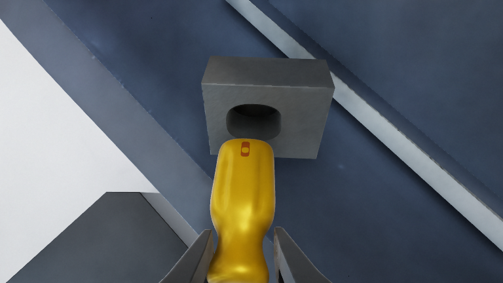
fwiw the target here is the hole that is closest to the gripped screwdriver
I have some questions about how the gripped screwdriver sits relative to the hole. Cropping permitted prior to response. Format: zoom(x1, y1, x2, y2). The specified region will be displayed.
zoom(140, 53, 370, 283)
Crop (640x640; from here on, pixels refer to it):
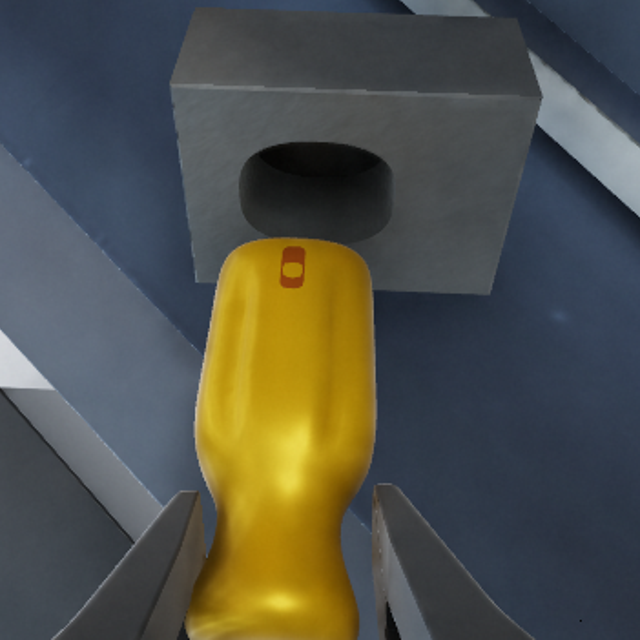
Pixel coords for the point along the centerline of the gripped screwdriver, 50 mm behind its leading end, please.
(277,551)
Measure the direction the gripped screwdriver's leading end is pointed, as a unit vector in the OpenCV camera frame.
[0.04, -0.73, 0.68]
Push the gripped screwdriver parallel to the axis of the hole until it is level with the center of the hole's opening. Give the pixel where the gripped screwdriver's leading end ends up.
(300,233)
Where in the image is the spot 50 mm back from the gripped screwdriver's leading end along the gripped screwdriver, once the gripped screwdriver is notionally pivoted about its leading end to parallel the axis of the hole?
(275,542)
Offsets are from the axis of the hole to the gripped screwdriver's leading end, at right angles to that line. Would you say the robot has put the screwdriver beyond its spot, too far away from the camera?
Yes
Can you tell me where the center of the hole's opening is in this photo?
(316,196)
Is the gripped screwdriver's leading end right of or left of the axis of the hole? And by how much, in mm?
left, 2.7 mm
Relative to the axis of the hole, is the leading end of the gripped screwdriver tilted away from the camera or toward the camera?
toward
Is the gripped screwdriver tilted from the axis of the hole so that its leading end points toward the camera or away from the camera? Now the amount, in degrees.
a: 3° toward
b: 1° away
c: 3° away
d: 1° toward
a
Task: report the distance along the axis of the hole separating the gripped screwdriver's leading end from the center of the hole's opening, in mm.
10.2 mm
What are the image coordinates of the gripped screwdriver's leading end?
(296,271)
